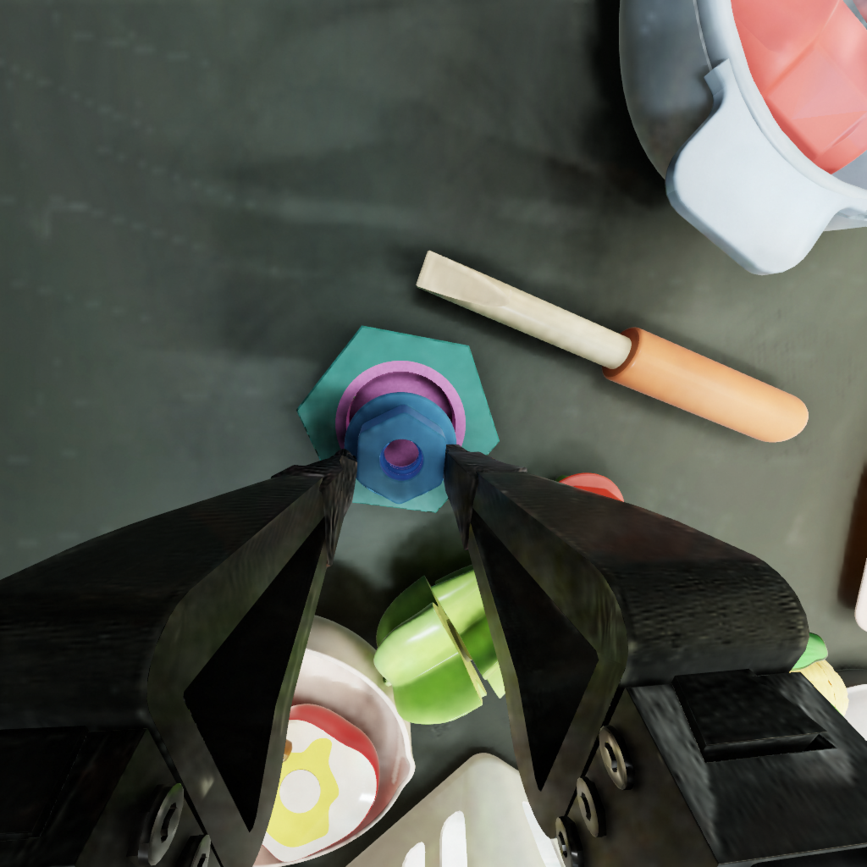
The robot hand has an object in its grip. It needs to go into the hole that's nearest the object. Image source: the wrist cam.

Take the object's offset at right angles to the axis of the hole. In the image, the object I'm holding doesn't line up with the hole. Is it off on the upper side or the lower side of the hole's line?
lower

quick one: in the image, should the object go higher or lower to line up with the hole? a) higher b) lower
a
